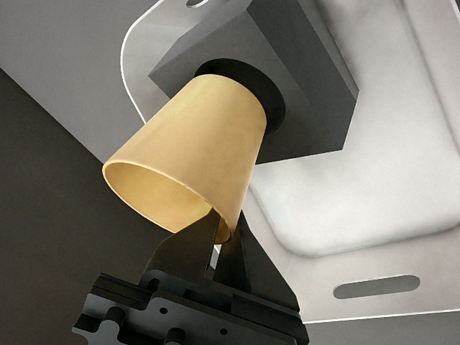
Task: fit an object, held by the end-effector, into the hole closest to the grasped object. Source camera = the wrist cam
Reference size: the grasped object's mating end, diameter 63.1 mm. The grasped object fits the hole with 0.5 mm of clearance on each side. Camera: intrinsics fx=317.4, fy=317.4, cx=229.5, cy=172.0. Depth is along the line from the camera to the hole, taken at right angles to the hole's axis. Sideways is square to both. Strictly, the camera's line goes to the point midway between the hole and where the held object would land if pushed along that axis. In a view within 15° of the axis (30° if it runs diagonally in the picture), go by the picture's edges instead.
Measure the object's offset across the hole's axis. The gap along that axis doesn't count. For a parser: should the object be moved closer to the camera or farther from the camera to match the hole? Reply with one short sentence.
It should be moved closer to the camera.
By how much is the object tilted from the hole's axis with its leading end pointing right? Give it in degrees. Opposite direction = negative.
0.6
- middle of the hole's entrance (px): (237, 101)
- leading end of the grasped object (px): (225, 110)
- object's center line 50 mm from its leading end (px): (189, 169)
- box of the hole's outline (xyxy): [193, 58, 285, 136]
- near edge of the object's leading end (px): (241, 82)
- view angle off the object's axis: 51.4°
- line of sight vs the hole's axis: 49.1°
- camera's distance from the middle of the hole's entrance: 21.0 cm
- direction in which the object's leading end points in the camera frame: [0.40, -0.77, 0.49]
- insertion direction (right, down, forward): [0.39, -0.78, 0.49]
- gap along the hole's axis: 6.9 mm
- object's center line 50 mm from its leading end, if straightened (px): (190, 169)
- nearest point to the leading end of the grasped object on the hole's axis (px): (233, 108)
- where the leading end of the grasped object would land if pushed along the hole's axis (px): (229, 102)
